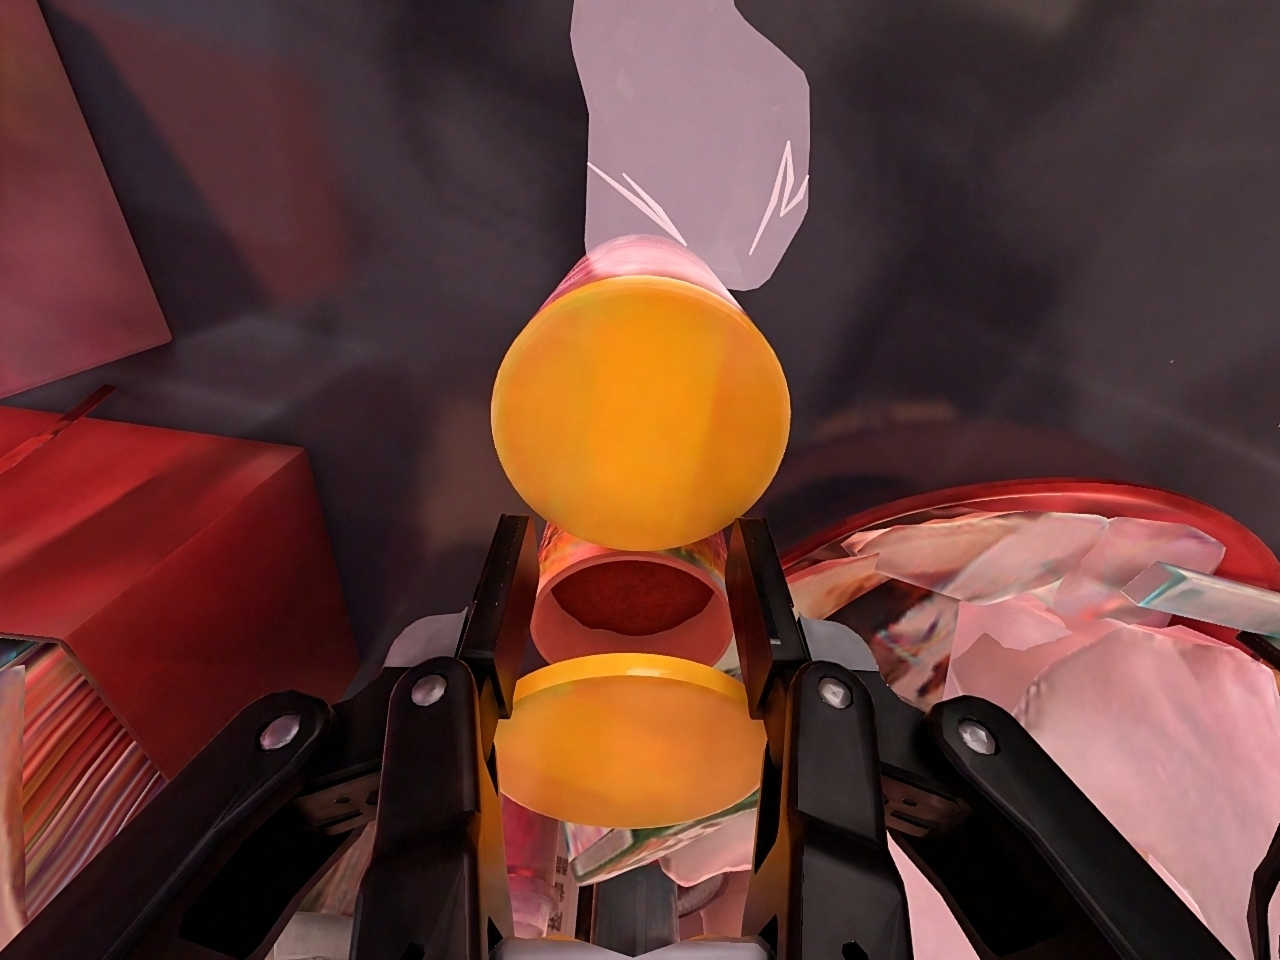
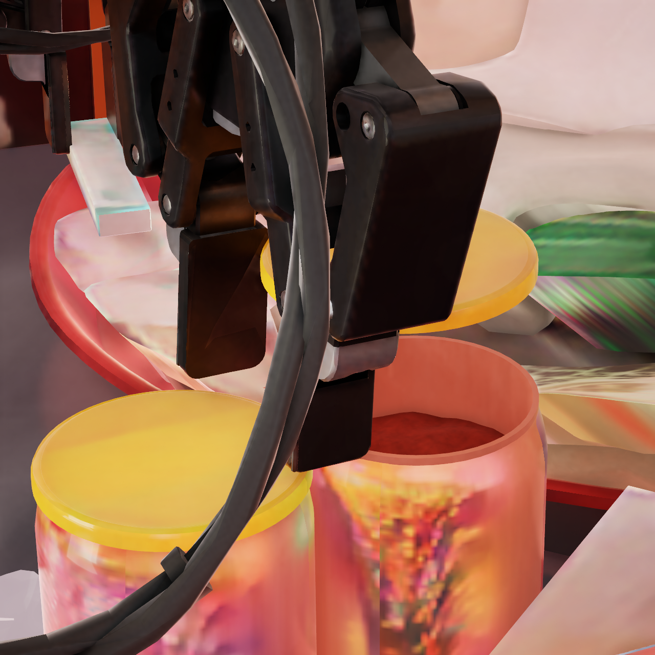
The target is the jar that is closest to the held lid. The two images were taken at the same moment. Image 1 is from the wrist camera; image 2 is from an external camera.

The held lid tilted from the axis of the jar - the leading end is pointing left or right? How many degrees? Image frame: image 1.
0.6° left

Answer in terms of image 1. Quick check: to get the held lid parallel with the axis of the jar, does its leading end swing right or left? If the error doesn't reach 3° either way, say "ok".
ok

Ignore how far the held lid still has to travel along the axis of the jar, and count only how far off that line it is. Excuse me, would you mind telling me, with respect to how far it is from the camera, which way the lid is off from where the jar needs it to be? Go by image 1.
Too near the camera

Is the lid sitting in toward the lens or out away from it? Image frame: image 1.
in

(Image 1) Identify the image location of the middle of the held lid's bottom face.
[628, 744]

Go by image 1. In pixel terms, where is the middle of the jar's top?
[632, 632]

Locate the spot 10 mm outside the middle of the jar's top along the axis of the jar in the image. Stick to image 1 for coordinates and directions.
[631, 661]

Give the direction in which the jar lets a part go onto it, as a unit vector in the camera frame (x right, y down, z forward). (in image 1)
[0.00, -0.54, 0.84]

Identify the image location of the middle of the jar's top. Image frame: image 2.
[414, 394]

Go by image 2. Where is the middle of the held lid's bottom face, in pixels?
[399, 269]

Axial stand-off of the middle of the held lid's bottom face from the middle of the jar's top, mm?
36 mm

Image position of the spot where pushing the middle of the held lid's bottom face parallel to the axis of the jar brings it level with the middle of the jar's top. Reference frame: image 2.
[398, 399]

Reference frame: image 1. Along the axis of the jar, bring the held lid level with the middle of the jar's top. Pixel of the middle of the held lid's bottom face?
[631, 621]
